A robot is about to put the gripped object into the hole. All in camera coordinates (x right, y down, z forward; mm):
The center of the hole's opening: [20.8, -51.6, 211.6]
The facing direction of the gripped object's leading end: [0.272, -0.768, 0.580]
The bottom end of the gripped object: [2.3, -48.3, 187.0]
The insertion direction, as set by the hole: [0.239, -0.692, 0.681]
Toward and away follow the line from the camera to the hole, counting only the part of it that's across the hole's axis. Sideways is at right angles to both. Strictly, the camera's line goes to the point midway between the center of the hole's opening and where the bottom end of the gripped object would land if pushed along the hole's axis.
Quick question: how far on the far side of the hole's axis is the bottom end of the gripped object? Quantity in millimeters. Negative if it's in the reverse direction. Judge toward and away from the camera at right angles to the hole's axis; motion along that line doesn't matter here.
-10.9
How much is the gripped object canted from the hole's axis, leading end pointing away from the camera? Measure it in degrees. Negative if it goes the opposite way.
-8
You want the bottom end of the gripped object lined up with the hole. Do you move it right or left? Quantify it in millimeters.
16.9 mm right
